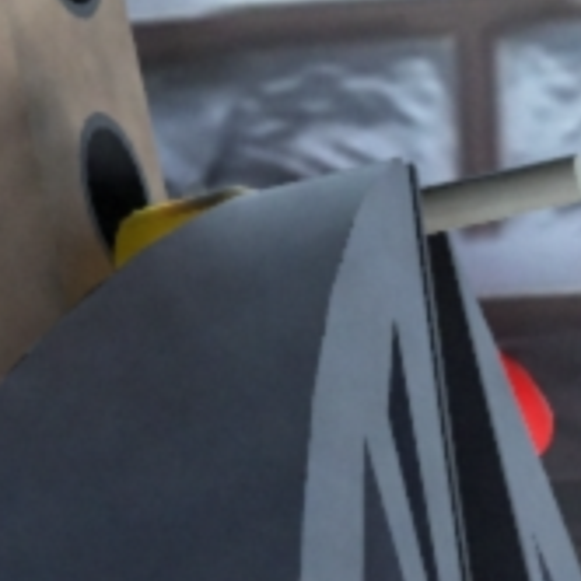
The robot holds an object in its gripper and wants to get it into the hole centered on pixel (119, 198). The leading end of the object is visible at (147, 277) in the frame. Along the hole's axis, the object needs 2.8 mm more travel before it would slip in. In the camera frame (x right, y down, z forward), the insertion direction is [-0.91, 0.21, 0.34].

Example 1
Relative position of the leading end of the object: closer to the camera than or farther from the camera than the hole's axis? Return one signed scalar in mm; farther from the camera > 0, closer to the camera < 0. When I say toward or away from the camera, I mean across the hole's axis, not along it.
-6
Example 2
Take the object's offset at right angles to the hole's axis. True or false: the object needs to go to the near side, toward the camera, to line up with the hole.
False
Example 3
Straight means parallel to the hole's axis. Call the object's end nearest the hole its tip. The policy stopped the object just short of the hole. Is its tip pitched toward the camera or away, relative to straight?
Its tip is pitched away from the camera.
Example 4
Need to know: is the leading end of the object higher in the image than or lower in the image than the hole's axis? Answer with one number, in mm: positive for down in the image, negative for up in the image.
5
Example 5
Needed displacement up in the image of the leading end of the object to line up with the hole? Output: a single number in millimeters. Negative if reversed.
5
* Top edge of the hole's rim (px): (100, 125)
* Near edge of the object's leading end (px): (116, 286)
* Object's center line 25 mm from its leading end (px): (538, 181)
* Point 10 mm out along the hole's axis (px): (265, 160)
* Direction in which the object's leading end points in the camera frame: [-0.87, 0.20, 0.45]
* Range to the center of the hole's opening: 13.2 cm
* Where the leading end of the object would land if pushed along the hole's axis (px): (105, 287)
